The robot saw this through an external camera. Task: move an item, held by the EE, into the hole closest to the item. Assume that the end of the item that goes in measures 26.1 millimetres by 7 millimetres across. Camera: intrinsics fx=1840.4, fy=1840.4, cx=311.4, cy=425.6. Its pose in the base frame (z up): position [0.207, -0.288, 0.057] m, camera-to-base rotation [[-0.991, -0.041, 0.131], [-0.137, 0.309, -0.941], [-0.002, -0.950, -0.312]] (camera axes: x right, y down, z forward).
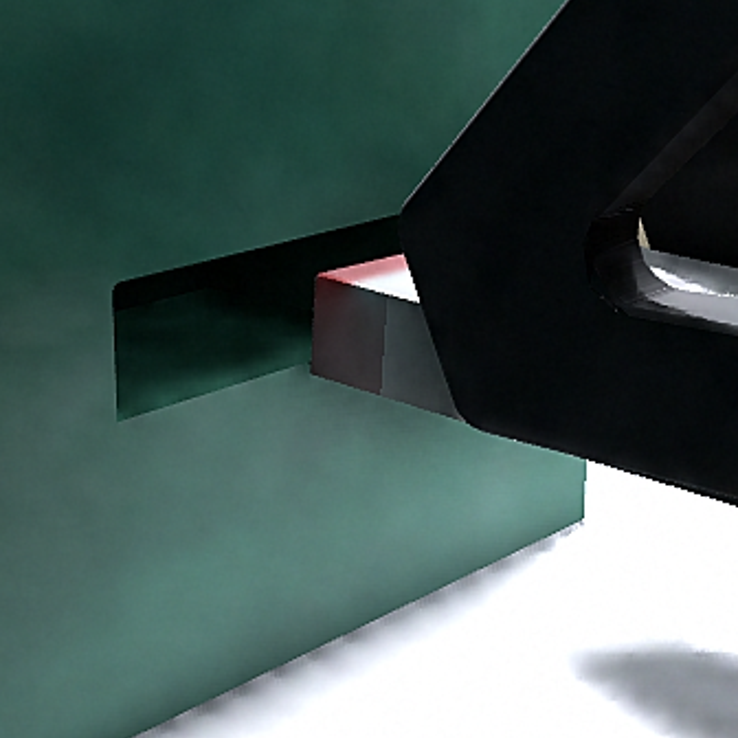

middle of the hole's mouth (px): [271, 309]
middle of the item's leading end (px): [427, 292]
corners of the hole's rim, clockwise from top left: [111, 283], [405, 212], [404, 331], [117, 422]
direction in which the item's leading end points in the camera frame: [-0.75, -0.26, 0.61]
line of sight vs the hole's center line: 49 degrees

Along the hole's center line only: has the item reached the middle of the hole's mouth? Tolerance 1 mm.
yes
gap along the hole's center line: 0.5 mm
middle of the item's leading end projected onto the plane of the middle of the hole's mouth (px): [422, 291]

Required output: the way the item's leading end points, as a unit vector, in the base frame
[0.83, -0.55, 0.06]

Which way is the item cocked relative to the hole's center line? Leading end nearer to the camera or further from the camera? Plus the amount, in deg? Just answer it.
1 degree nearer

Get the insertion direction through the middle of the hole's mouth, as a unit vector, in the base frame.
[0.83, -0.56, 0.00]

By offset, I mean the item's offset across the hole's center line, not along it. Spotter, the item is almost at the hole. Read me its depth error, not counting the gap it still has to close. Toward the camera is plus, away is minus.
-15.6 mm

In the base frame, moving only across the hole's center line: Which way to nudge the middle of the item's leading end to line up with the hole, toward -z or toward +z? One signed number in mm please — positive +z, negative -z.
1.7

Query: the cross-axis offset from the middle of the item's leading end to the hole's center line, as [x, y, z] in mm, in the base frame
[8.9, 13.2, 1.7]

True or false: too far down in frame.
False

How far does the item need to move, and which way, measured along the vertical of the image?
3.4 mm toward the bottom
